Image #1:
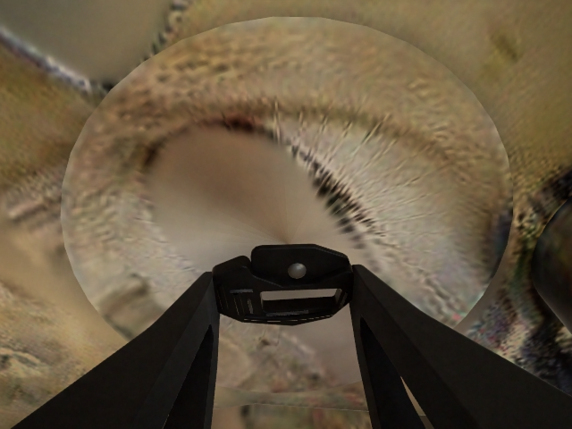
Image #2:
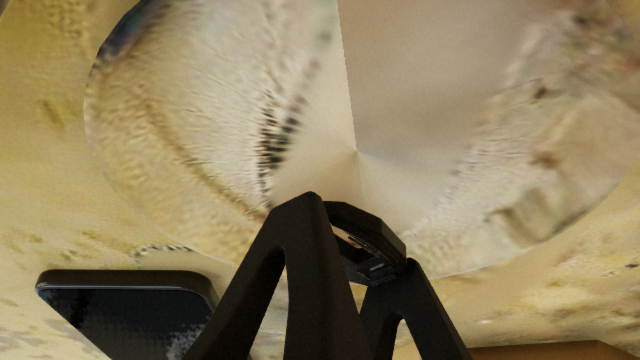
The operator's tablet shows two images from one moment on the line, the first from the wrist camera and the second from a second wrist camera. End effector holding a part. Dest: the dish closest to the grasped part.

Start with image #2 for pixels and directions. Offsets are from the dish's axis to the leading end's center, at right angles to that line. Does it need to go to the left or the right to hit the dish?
right

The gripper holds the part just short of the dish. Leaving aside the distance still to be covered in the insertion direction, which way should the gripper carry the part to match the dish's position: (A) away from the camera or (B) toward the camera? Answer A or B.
B

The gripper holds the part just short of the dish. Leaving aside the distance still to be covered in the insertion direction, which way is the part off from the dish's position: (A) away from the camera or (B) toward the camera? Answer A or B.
A

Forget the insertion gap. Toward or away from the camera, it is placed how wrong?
Too far away from the camera
